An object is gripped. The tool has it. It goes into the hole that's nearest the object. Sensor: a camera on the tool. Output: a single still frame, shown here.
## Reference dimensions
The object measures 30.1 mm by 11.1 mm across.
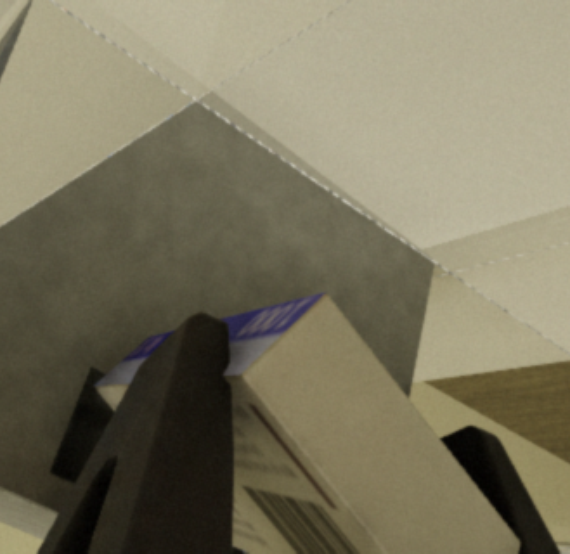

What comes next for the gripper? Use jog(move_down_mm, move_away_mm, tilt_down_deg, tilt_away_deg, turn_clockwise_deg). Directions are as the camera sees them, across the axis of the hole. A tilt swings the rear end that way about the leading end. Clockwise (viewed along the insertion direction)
jog(3.7, -0.5, -5, 15, -24)
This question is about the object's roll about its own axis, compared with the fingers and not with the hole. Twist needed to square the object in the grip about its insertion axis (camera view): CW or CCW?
CCW
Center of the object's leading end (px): [185, 439]
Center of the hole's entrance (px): [169, 466]
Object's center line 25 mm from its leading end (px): [256, 448]
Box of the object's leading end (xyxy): [92, 337, 273, 542]
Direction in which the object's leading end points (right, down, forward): [-0.33, 0.14, 0.93]
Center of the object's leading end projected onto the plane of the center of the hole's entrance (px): [169, 441]
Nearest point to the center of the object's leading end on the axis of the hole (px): [185, 465]
